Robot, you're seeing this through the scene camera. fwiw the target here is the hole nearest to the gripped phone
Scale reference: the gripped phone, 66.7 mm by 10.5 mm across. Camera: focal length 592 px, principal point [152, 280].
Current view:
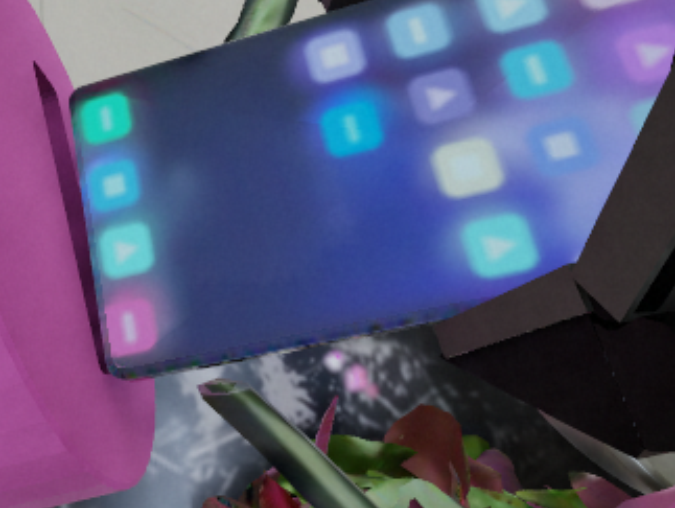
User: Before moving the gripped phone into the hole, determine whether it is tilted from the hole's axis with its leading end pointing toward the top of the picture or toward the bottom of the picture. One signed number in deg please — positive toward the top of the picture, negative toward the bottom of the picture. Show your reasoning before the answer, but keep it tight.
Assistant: Leading end at [91, 231]
50 mm back along its center line: [323, 174]
If it were straight, that would be at [318, 162]
The difference has a component of 12.5 px toward the bottom of the picture
At about 4.92 px/mm, that's 12.5 / 4.92 = 2.5 mm
Its back end leans asin(2.5 / 50) = 3° that way, so its leading end points toward the top of the picture
So: 3
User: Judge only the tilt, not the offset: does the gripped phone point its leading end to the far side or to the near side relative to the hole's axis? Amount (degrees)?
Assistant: Far side, 3°
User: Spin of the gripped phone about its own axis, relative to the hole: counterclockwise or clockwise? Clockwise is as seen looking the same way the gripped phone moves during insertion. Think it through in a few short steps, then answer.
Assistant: Across its leading end, its midline runs from [72, 102] to [112, 379]
Matched to the hole, that would run from [70, 99] to [114, 379]
So it's rolled about 2° clockwise
So: Clockwise
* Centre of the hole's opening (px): [75, 215]
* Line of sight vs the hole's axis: 76°
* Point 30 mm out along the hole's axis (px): [207, 174]
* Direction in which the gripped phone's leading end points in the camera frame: [-0.96, 0.22, 0.19]
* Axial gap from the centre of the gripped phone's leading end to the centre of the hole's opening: 2.6 mm
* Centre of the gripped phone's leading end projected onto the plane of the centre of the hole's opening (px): [80, 235]
